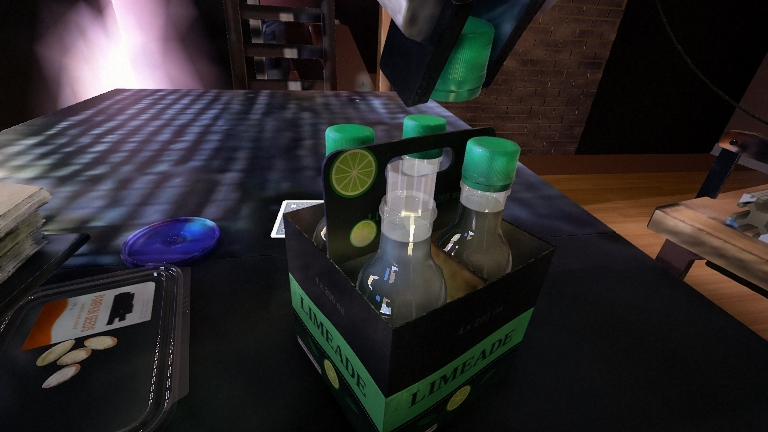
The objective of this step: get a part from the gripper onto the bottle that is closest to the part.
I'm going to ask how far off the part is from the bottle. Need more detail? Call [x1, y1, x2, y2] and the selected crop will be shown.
[280, 0, 520, 240]
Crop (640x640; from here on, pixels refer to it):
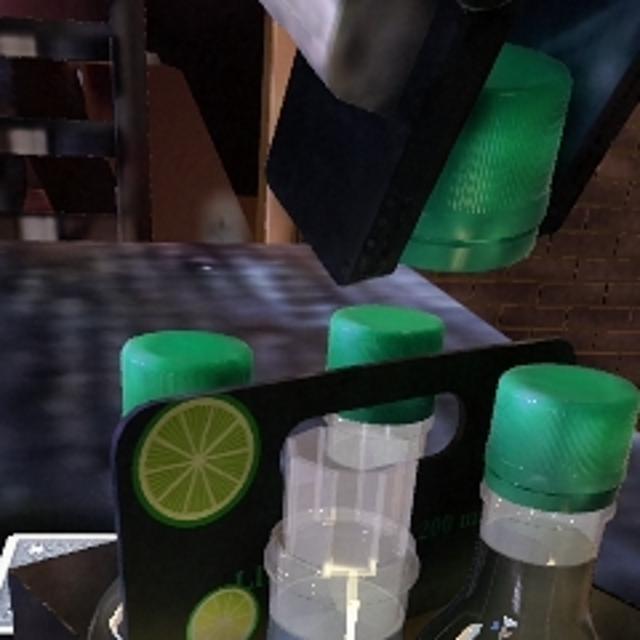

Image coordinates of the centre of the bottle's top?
(351, 449)

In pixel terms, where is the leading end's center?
(439, 231)

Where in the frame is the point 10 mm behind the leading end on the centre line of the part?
(451, 154)

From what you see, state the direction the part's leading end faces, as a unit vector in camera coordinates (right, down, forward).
[-0.04, 0.73, 0.68]

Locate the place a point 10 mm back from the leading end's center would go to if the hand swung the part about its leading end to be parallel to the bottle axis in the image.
(449, 150)

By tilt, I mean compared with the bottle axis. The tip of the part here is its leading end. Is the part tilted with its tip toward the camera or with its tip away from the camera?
It's tilted 12.8° with its tip away from the camera.

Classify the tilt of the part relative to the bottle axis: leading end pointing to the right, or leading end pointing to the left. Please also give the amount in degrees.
left, 1.6°

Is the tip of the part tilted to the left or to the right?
The tip is tilted to the left.
